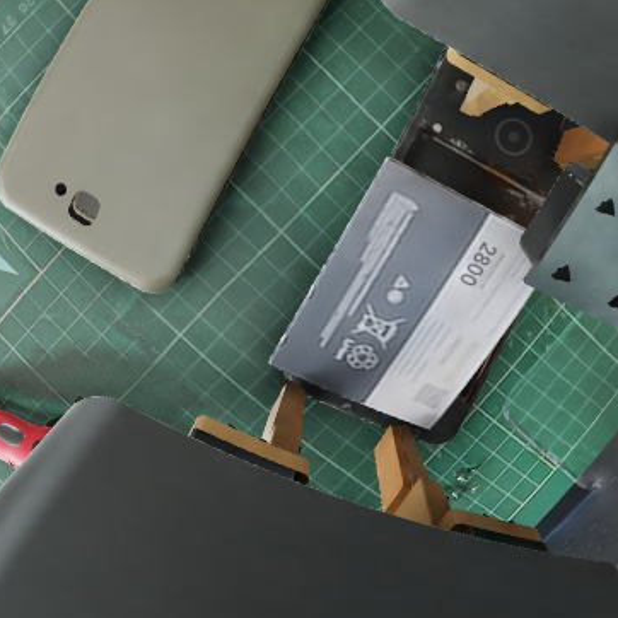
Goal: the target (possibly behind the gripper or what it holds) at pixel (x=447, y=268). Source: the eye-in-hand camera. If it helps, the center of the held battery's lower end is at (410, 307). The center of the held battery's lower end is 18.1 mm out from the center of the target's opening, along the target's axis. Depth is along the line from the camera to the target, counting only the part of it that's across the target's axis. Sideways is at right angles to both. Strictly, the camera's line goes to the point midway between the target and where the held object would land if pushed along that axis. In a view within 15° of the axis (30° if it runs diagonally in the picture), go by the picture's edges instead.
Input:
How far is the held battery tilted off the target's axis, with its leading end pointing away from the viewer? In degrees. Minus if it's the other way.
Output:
+1

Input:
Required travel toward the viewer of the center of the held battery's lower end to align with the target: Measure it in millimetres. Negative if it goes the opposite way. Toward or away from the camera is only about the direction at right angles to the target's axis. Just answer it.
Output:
-10.8

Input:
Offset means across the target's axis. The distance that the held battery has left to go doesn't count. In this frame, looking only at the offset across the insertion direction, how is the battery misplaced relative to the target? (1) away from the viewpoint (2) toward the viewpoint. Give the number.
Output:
2

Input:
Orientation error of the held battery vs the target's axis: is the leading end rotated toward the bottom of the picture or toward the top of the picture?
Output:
Up

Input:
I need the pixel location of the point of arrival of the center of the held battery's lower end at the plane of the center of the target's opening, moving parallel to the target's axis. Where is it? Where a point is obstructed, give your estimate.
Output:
(397, 297)
